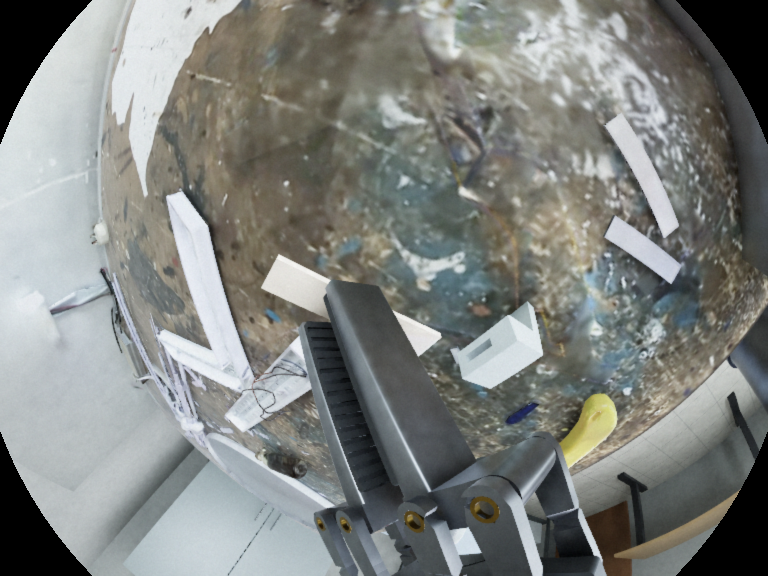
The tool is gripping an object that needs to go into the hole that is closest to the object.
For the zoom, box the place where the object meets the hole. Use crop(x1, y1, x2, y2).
crop(400, 290, 520, 410)
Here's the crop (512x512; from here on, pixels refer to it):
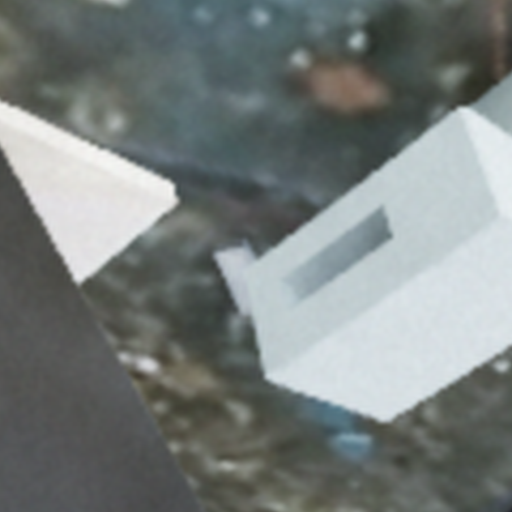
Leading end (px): (126, 235)
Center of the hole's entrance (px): (333, 260)
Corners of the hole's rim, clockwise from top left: (278, 280), (383, 204), (393, 237), (285, 312)
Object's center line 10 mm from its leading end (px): (51, 202)
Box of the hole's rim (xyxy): [278, 204, 393, 312]
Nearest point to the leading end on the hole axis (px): (142, 169)
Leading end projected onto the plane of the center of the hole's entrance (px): (322, 318)
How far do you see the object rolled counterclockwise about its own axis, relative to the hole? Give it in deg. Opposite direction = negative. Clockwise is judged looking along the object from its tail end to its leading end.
+3
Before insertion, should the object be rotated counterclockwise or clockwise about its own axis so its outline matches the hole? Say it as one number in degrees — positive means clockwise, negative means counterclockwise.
+3
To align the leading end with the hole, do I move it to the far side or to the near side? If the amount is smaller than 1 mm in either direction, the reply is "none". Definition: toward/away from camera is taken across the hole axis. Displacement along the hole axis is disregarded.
Far side
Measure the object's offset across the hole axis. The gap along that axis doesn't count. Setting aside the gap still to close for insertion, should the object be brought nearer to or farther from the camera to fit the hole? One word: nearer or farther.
farther
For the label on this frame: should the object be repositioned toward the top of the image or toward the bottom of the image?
Top
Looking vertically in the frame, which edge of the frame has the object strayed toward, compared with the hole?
The bottom edge
